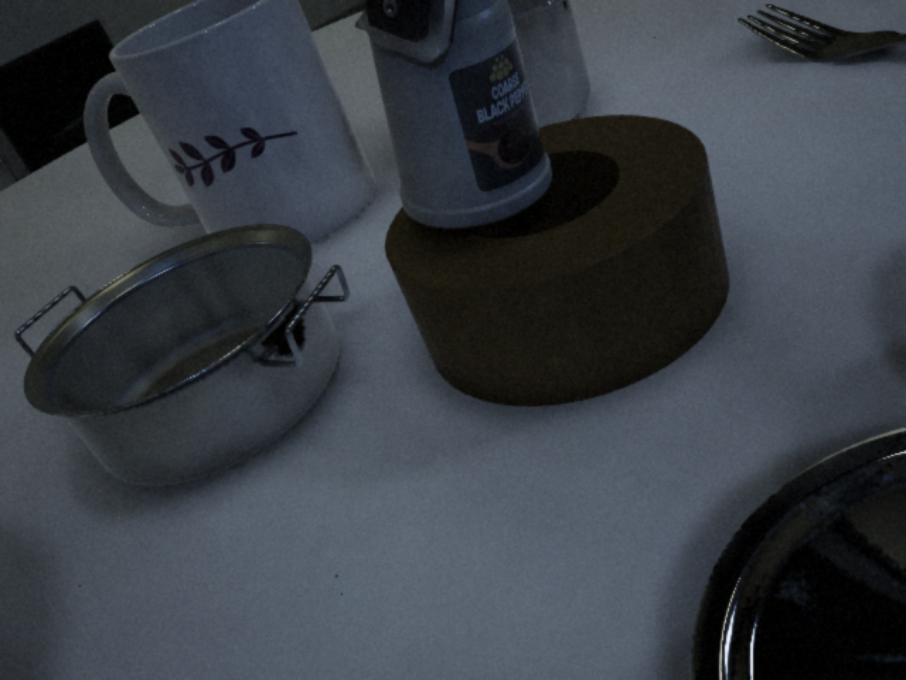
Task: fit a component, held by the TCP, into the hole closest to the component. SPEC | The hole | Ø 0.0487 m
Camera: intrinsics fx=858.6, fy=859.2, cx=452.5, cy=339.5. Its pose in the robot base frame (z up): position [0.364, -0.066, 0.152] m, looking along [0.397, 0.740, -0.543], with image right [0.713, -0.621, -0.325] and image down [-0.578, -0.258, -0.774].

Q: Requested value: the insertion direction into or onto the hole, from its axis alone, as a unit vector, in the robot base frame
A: [0.00, 0.00, -1.00]
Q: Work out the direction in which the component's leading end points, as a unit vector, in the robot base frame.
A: [-0.07, 0.10, -0.99]
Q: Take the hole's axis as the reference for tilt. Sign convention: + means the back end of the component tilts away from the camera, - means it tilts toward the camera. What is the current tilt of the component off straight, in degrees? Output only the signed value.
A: -2
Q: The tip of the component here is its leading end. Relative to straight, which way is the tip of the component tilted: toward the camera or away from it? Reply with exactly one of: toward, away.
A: away
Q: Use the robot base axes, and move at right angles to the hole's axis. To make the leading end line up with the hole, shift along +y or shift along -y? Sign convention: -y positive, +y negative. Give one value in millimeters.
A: 13
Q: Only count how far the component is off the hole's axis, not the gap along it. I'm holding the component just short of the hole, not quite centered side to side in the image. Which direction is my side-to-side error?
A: Leftward.
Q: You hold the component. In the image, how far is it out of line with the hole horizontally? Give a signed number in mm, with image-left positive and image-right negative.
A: +17 mm
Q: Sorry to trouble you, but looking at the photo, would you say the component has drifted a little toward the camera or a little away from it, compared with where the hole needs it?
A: away
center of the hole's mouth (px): (537, 192)
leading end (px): (477, 190)
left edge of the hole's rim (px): (459, 219)
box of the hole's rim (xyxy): [459, 150, 619, 238]
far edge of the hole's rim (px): (524, 160)
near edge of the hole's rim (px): (552, 228)
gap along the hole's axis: 5 mm
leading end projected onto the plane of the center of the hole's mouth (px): (482, 205)
